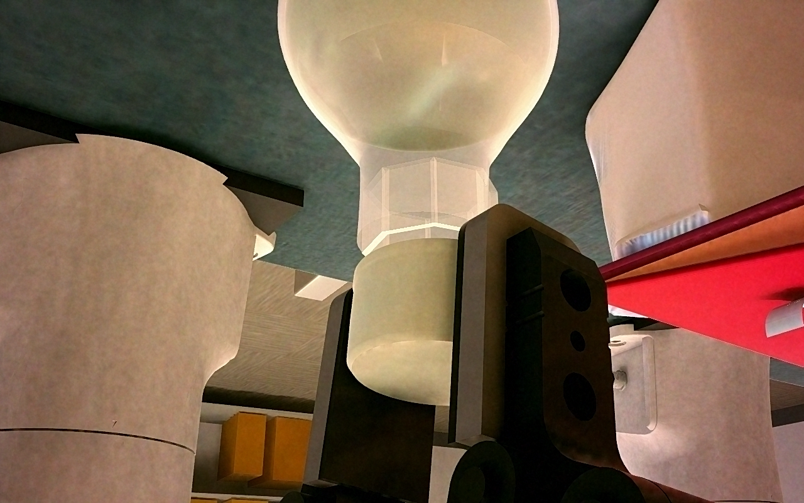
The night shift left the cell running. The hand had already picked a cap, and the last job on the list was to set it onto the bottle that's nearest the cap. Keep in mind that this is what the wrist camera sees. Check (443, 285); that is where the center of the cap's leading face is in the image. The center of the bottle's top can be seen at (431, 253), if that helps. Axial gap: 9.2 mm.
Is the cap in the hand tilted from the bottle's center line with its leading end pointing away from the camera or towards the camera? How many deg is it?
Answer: away, 7°

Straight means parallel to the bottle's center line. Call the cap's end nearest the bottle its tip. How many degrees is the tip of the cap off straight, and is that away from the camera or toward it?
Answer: 7°, away from the camera

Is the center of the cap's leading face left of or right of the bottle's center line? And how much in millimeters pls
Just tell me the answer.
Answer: right, 2.0 mm

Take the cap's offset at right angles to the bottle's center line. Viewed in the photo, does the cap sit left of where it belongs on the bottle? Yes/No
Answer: No

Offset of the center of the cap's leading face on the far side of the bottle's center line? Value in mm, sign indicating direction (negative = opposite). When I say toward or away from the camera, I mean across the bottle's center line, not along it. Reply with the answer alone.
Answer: -6.8

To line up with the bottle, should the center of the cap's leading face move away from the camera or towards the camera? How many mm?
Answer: away, 6.8 mm

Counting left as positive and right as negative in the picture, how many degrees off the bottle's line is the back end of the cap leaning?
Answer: 4°

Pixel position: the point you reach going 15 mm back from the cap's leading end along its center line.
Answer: (438, 364)

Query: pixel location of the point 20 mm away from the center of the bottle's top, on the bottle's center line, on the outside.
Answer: (433, 356)

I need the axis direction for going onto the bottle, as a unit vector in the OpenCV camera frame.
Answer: [0.00, -0.91, 0.41]

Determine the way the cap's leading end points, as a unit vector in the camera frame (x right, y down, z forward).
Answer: [0.08, -0.86, 0.50]

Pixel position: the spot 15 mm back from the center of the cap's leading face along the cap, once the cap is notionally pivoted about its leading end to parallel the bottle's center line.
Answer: (445, 368)

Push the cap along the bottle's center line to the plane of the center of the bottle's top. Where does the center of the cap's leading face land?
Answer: (442, 237)
